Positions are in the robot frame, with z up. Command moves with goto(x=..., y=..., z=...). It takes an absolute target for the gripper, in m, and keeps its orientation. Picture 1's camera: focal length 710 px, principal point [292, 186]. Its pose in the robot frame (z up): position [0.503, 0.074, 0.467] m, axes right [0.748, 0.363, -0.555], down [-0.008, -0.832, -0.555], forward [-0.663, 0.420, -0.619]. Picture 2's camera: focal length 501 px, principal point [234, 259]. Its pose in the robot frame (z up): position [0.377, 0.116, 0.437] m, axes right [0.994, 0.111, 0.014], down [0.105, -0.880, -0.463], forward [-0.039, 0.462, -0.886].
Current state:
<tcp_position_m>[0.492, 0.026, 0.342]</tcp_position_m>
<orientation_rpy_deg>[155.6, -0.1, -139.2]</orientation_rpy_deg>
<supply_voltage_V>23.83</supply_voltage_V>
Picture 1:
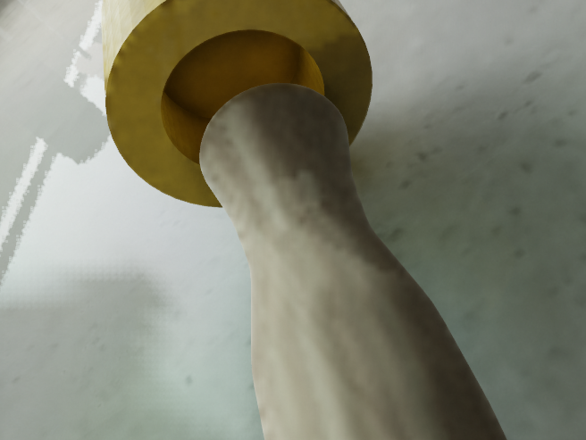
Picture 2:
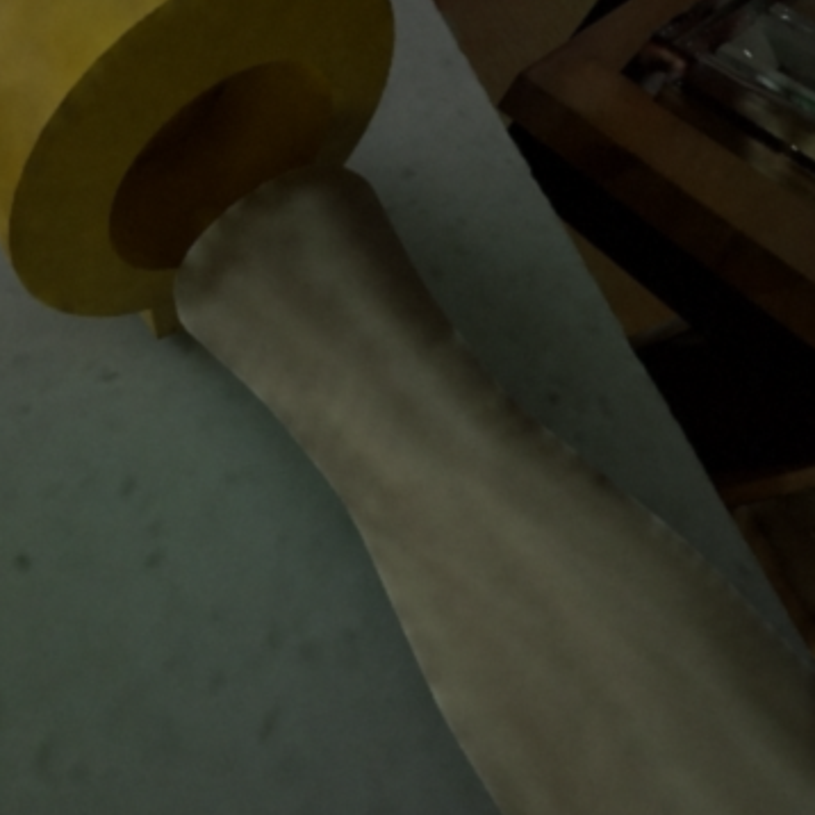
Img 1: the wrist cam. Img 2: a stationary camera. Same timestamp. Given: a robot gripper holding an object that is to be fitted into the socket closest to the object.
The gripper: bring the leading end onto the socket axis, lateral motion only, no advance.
goto(x=0.491, y=0.025, z=0.349)
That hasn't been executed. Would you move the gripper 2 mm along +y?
goto(x=0.492, y=0.028, z=0.342)
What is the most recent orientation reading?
[155.6, -0.1, -139.2]
